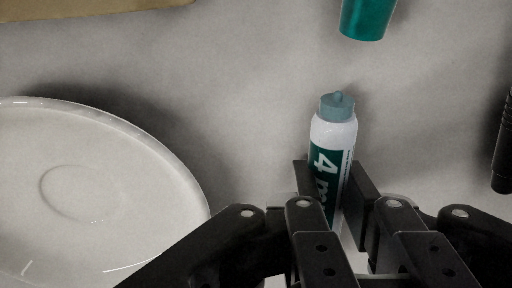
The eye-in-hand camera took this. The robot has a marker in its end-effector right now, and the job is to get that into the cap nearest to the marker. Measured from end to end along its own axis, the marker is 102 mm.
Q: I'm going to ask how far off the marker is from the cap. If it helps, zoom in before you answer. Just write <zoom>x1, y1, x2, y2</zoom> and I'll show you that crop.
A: <zoom>240, 0, 500, 260</zoom>
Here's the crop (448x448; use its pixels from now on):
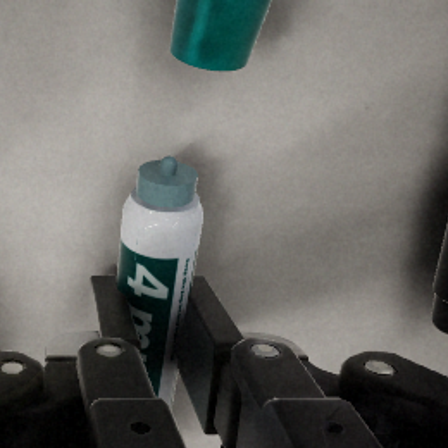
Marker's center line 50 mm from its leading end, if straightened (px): (127, 326)
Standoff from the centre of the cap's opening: 22.6 mm
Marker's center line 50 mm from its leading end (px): (146, 341)
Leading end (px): (169, 156)
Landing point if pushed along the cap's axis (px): (195, 53)
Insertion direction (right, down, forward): [0.09, -0.78, -0.62]
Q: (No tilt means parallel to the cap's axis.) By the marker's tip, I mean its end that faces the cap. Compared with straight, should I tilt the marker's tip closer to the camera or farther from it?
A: Closer to the camera.
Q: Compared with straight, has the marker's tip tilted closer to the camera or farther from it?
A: Farther from the camera.
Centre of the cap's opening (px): (208, 55)
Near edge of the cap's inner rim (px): (205, 68)
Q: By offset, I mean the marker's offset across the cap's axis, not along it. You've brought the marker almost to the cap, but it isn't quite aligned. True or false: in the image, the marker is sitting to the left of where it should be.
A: True
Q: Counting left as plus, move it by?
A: -2.4 mm
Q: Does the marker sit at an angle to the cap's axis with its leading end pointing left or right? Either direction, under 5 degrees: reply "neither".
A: Left
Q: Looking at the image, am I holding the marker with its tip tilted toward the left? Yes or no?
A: Yes
